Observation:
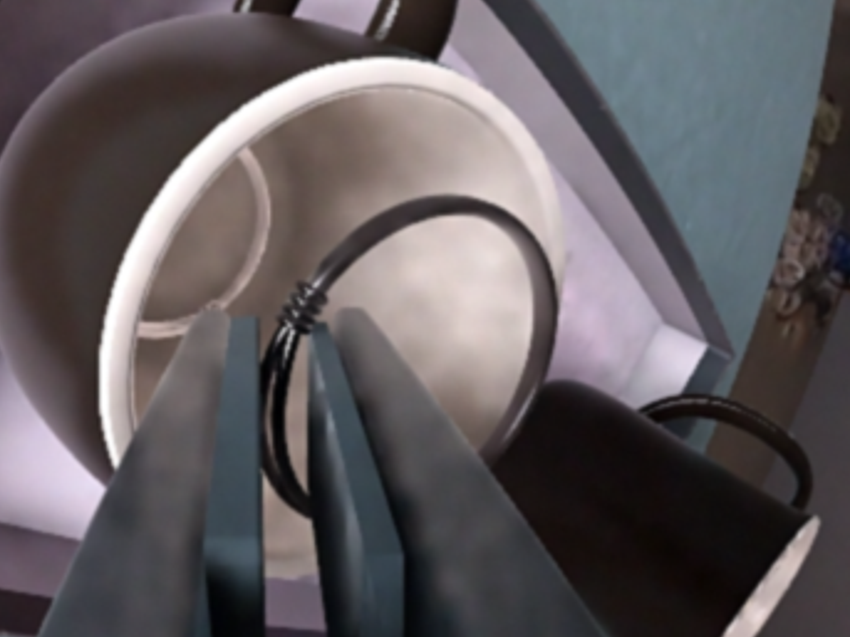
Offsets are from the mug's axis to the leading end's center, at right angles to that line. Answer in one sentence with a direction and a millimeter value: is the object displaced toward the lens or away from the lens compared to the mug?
It is displaced 3.2 mm away from the lens.
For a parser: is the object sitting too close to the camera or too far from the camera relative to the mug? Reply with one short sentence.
It is too far from the camera.
